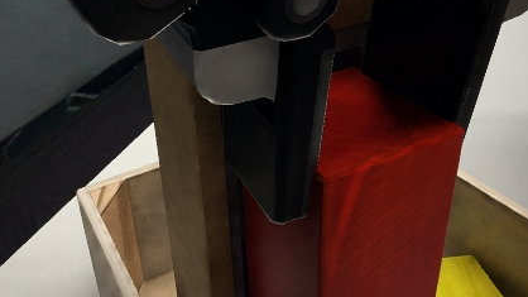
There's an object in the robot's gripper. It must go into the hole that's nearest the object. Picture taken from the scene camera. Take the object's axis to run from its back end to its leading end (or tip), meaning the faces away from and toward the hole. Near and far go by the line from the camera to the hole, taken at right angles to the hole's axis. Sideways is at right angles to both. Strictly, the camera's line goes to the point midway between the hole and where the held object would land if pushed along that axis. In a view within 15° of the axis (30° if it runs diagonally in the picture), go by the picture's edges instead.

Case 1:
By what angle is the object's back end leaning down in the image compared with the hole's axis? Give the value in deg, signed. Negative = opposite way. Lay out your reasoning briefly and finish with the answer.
Leading end at x=296, y=190
20 mm back along its center line: x=354, y=249
If it were straight, that would be at x=356, y=247
The difference has a component of 2.9 px down in the image
At about 5.09 px/mm, that's 2.9 / 5.09 = 0.6 mm
Its back end leans asin(0.6 / 20) = 2° that way, so its leading end points up in the image
Final answer: 2
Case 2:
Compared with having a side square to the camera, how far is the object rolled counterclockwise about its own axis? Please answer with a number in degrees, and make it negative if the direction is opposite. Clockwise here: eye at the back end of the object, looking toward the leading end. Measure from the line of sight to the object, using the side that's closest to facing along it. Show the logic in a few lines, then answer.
Across its leading end, its midline runs from x=241, y=210 to x=348, y=171
Square to the camera, that would run from x=252, y=234 to x=341, y=147
So it's rolled about 34° clockwise
Final answer: -34
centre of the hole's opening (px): x=298, y=181
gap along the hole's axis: 0.7 mm
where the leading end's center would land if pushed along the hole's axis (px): x=294, y=188
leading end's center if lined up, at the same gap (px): x=300, y=183
